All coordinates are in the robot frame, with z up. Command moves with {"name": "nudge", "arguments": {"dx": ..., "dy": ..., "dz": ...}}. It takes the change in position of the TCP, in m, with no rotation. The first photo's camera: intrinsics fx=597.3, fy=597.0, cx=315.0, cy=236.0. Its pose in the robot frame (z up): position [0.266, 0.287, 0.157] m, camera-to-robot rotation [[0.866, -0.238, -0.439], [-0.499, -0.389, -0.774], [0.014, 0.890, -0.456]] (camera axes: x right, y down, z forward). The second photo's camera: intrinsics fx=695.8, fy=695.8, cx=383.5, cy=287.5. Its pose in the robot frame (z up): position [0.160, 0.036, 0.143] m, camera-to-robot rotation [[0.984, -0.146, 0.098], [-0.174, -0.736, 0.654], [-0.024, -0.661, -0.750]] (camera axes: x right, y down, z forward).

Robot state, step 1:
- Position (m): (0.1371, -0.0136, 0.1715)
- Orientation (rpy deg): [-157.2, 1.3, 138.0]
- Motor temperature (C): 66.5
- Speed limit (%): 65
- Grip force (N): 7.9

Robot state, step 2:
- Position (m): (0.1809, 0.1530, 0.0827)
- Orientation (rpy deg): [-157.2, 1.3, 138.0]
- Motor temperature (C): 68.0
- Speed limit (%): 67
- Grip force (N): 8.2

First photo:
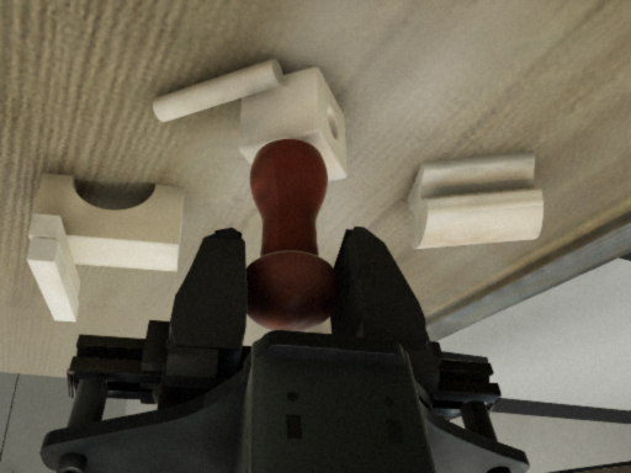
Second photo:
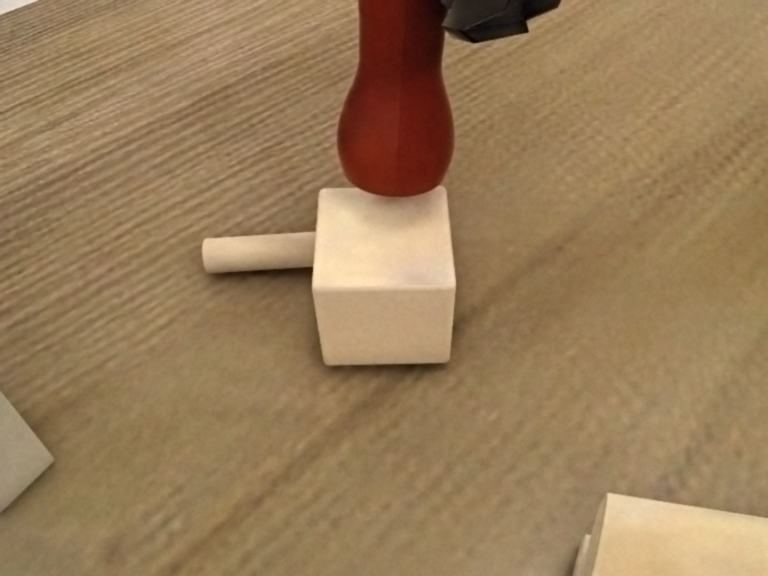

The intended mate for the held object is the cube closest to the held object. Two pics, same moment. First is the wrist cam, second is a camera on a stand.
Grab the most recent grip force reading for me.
8.2 N
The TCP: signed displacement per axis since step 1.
(0.0438, 0.1666, -0.0888)
